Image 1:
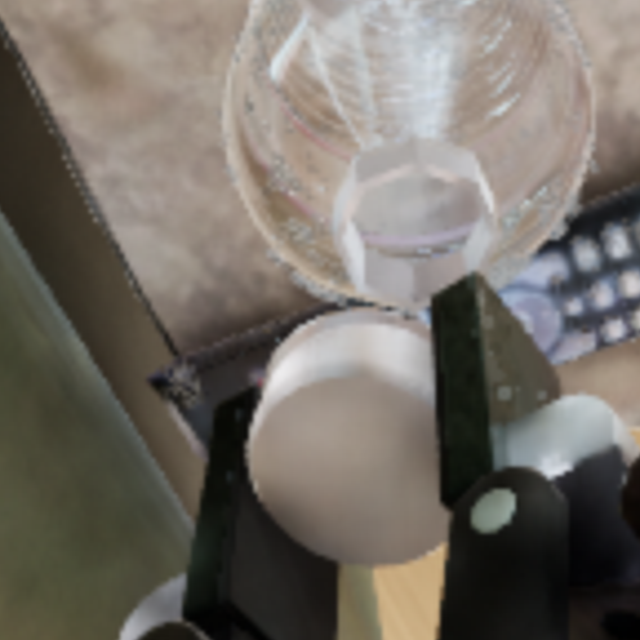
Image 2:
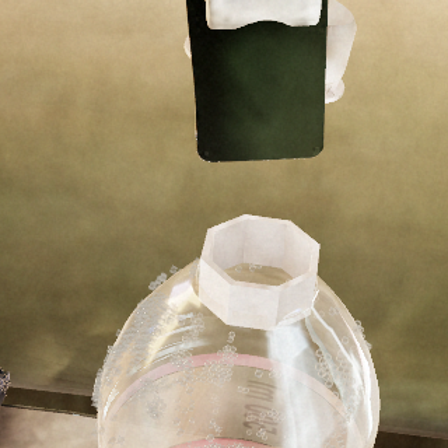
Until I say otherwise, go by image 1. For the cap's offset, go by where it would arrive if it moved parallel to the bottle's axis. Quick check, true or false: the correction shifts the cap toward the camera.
True
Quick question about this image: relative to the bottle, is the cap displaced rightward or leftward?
It's displaced leftward.
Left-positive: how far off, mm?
6.8 mm
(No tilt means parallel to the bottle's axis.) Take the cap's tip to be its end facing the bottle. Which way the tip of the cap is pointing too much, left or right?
It points too much to the right.
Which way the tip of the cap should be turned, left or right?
It should be turned to the left.
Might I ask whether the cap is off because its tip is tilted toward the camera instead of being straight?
No
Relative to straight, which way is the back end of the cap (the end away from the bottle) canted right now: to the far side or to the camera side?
Camera side
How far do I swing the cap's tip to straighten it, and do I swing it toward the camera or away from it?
5°, toward the camera
